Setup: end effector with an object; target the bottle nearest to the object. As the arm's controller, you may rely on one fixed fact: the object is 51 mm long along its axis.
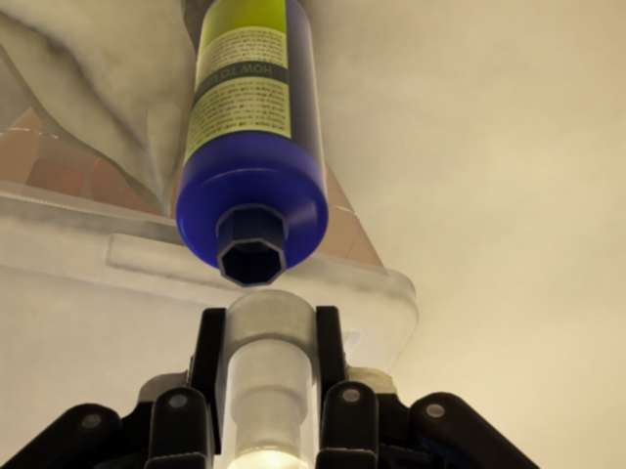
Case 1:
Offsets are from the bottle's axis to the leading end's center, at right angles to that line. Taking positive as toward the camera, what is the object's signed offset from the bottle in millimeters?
-1 mm

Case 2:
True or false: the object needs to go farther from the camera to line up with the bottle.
False

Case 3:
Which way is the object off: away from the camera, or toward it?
away

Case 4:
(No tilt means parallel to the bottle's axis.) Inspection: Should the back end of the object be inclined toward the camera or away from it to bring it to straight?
The back end should be inclined 7° away from the camera.

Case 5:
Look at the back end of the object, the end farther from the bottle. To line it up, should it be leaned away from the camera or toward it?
Away

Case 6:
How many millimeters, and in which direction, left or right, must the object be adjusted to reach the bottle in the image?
6 mm, left

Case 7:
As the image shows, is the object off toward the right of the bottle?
Yes

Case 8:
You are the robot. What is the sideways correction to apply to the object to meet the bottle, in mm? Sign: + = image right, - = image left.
-6 mm
